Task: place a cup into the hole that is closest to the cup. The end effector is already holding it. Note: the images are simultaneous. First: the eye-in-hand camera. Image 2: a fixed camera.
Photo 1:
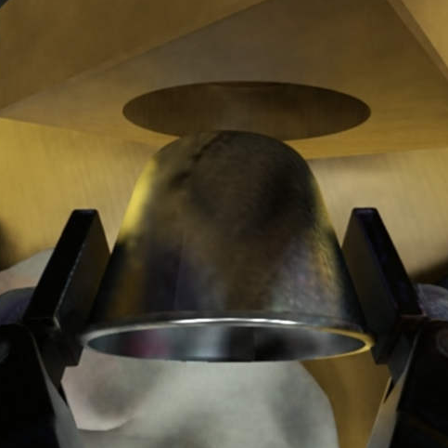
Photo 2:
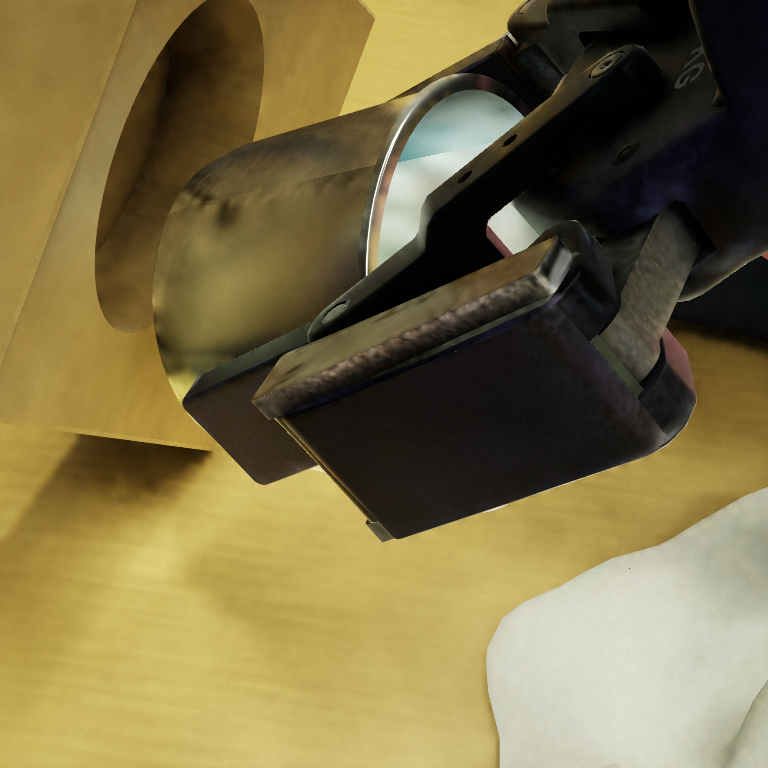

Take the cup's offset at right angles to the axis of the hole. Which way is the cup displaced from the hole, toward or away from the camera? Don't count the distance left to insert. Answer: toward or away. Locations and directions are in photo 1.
away
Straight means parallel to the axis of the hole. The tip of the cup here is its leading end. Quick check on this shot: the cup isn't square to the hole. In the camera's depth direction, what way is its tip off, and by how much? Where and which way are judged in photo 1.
Away from the camera, 27°
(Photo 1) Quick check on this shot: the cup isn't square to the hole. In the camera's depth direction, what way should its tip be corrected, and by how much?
Toward the camera, 27°
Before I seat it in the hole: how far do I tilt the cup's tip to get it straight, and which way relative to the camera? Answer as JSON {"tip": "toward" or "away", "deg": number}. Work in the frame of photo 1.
{"tip": "toward", "deg": 27}
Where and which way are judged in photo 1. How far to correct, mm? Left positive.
-5.3 mm
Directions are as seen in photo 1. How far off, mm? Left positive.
5.3 mm
